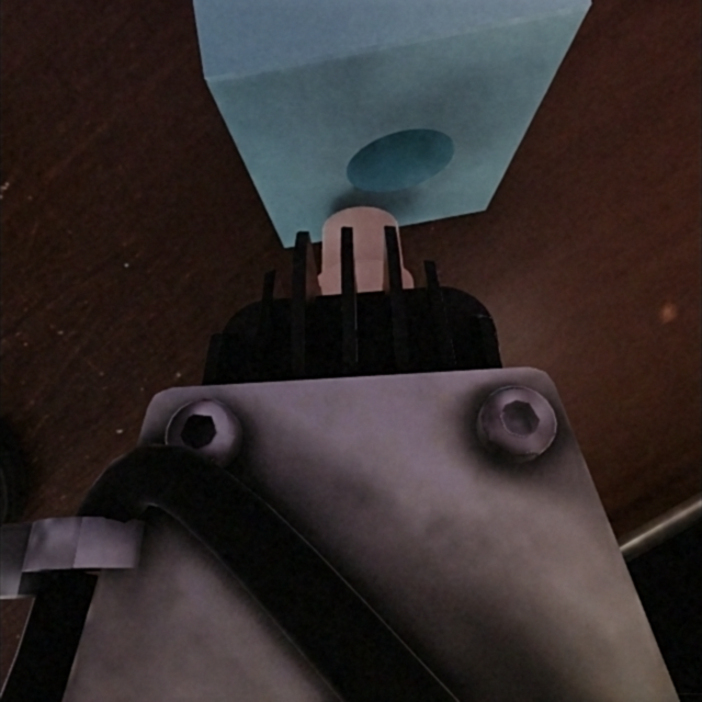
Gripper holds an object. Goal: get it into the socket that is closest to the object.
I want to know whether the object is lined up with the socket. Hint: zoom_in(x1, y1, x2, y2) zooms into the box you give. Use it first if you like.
zoom_in(220, 80, 520, 380)
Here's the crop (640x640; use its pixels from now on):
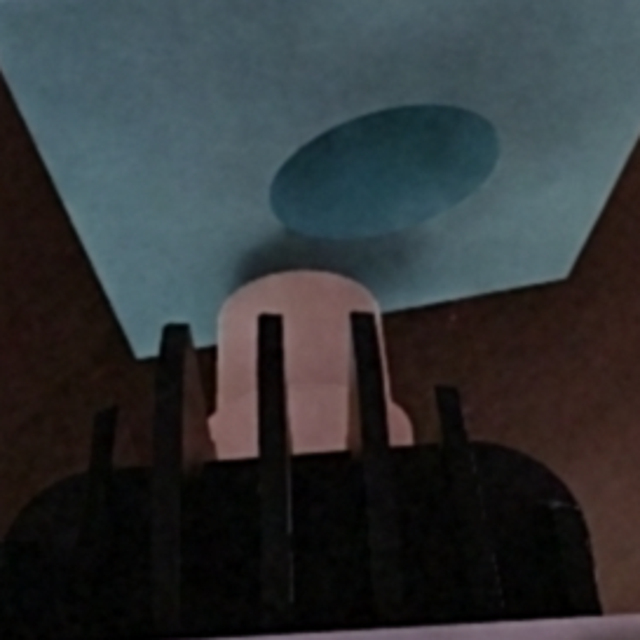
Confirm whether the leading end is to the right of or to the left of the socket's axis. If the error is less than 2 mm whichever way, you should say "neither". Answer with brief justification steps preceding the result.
Leading end at (298, 314), socket at (383, 178)
Gap along the axis ≈ 8.9 mm
Pushed straight in, it lands at (288, 260)
Its miss has a component of 110.0 px to the left
Scale that way ≈ 6.93 px/mm
Offset = 110.0 / 6.93 = 15.9 mm
So: left
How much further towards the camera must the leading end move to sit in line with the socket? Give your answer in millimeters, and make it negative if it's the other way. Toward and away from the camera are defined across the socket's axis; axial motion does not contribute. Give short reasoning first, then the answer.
Leading end at (298, 314), socket at (383, 178)
Gap along the axis ≈ 8.9 mm
Pushed straight in, it lands at (288, 260)
Its miss has a component of 56.9 px further from the camera
Scale that way ≈ 3.31 px/mm
Offset = 56.9 / 3.31 = 17.2 mm
So: 17.2
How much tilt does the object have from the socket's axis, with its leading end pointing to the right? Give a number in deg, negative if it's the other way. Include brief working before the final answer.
Leading end at (298, 314)
10 mm back along its center line: (301, 372)
If it were straight, that would be at (310, 375)
The difference has a component of 7.5 px to the left
At about 6.65 px/mm, that's 7.5 / 6.65 = 1.1 mm
Its back end leans asin(1.1 / 10) = 6° that way, so its leading end points to the right
So: 6
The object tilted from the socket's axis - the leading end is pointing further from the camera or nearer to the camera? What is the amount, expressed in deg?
further, 10 degrees
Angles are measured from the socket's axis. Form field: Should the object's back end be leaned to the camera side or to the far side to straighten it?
The back end should be leaned 10° to the far side.
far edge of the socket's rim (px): (389, 232)
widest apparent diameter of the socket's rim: 240 px
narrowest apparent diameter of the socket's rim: 119 px
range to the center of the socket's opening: 15.5 cm
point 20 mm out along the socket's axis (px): (413, 314)
